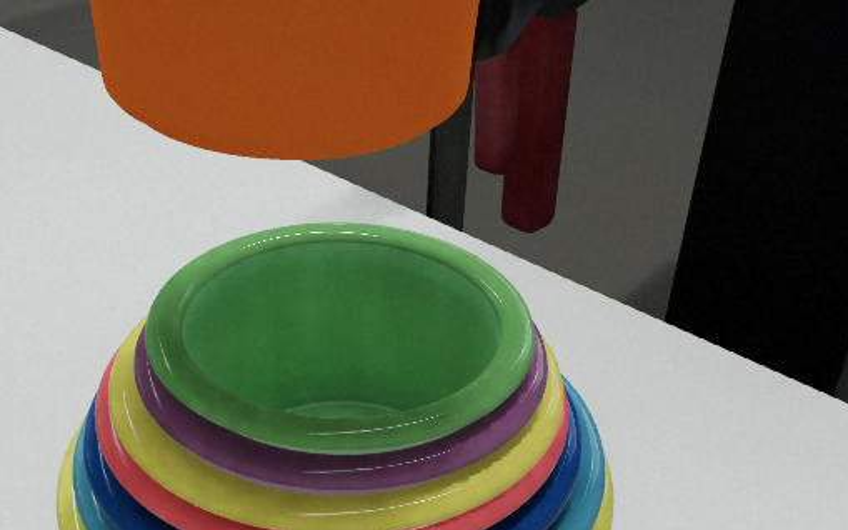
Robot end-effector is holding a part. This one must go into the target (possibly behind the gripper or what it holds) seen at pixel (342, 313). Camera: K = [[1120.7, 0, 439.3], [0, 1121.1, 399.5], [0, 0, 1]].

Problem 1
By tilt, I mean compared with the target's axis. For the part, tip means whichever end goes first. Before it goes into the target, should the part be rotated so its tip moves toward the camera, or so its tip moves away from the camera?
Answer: It should be rotated so its tip moves away from the camera.
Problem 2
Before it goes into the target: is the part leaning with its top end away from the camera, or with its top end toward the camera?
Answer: away
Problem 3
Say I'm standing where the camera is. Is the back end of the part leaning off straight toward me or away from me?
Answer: Away
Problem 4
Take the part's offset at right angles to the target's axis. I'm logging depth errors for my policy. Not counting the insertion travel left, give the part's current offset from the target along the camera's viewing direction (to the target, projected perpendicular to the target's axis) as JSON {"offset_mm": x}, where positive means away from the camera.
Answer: {"offset_mm": -6.4}
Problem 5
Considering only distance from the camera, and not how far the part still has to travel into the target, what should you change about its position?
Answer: Move it farther from the camera
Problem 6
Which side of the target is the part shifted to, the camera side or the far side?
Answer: The camera side, 6.4 mm.
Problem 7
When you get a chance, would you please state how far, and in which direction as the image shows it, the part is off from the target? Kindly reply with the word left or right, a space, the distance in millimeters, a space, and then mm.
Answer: left 6.7 mm
